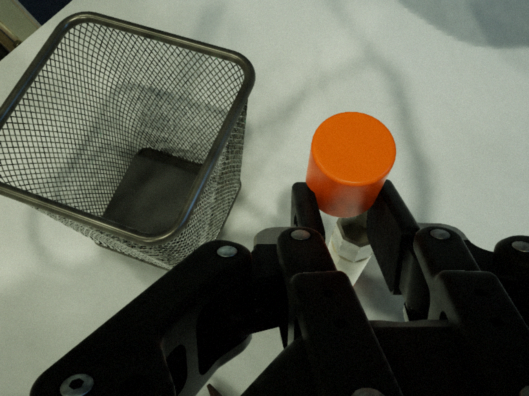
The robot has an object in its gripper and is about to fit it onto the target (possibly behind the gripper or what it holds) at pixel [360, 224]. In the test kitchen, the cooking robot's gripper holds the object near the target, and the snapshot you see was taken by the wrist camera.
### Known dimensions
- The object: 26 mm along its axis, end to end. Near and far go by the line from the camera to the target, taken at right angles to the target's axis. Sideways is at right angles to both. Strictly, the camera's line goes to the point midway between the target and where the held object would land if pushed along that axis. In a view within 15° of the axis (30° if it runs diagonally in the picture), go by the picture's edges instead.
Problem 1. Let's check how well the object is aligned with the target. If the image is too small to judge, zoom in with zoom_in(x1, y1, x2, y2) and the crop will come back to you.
zoom_in(230, 90, 430, 290)
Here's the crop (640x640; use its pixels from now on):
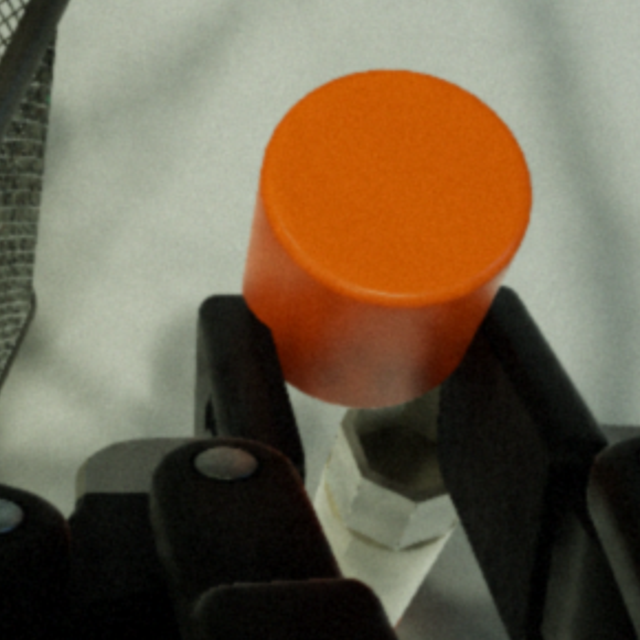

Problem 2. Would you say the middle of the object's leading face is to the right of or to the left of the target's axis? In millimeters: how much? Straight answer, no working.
left, 10.9 mm

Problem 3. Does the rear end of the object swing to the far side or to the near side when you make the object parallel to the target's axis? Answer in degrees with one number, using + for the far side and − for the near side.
-1

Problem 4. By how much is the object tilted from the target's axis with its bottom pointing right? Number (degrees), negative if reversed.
-2

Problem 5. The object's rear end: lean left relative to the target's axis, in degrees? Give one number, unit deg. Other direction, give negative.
-2

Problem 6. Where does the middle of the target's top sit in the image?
[419, 428]

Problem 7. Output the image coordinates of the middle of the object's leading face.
[357, 303]

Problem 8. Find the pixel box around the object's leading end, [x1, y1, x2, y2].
[240, 200, 474, 411]

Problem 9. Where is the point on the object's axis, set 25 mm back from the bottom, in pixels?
[395, 187]

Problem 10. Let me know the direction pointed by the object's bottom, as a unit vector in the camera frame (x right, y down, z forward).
[0.01, 0.39, 0.92]

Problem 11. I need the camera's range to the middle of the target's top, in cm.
20.5 cm

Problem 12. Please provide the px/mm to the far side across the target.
7.5

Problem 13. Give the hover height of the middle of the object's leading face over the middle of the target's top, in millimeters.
35.9 mm

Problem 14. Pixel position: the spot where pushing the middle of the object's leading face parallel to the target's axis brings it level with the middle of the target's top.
[328, 422]
